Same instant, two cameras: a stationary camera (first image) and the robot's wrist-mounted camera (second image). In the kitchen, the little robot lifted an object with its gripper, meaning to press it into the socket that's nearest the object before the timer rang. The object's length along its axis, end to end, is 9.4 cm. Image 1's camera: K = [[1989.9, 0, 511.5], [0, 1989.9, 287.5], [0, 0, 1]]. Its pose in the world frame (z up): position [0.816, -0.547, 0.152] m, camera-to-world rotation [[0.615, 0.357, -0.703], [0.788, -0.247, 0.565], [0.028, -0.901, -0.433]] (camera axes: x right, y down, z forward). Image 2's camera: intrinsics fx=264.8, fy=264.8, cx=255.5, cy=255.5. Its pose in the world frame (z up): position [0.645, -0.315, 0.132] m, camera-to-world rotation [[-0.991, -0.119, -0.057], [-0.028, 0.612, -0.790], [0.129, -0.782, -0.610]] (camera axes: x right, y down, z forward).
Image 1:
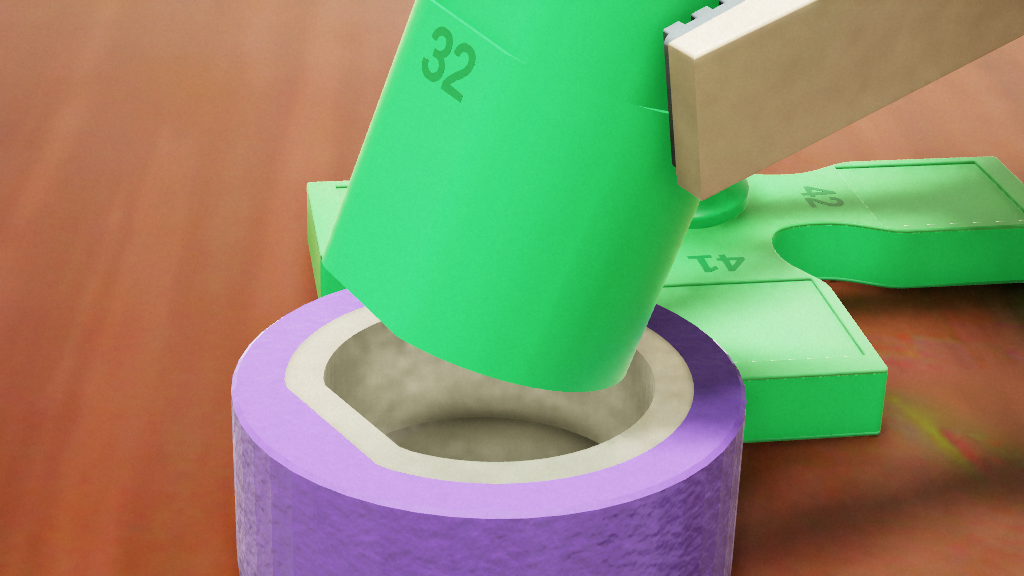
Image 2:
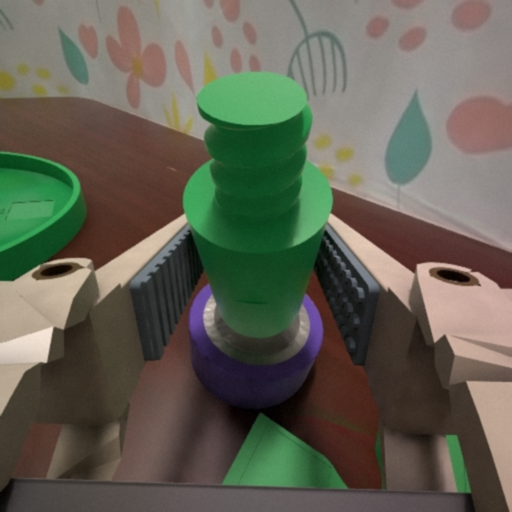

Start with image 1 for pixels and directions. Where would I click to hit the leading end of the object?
(476, 309)
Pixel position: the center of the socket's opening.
(489, 377)
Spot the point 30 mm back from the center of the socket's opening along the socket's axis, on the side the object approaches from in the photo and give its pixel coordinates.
(495, 167)
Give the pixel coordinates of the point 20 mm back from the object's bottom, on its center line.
(531, 170)
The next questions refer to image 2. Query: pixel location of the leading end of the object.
(258, 295)
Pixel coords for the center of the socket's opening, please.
(257, 315)
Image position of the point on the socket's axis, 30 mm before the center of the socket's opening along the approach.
(266, 271)
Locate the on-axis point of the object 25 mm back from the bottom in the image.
(258, 268)
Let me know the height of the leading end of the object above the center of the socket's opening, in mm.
11
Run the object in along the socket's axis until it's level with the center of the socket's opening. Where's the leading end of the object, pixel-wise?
(255, 310)
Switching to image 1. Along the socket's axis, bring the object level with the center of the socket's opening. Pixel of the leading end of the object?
(474, 386)
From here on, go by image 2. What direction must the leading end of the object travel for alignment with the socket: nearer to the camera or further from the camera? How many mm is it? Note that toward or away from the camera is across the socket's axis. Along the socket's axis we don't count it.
3 mm nearer
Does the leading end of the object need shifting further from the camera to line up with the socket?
no
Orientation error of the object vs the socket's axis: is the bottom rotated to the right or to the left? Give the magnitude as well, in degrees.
5.0 degrees right
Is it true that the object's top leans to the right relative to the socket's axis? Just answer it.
no
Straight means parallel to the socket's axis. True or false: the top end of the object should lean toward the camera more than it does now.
False
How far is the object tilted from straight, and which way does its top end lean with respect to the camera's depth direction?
19.2 degrees, top end toward the camera
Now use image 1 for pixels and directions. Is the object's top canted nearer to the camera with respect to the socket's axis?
no
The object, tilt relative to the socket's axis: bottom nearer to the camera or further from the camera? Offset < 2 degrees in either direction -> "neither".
nearer
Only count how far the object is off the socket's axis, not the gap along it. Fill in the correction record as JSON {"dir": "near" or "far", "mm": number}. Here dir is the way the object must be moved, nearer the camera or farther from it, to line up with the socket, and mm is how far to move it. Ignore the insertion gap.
{"dir": "far", "mm": 3}
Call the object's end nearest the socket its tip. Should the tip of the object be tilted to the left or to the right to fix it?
The tip should be tilted to the right.
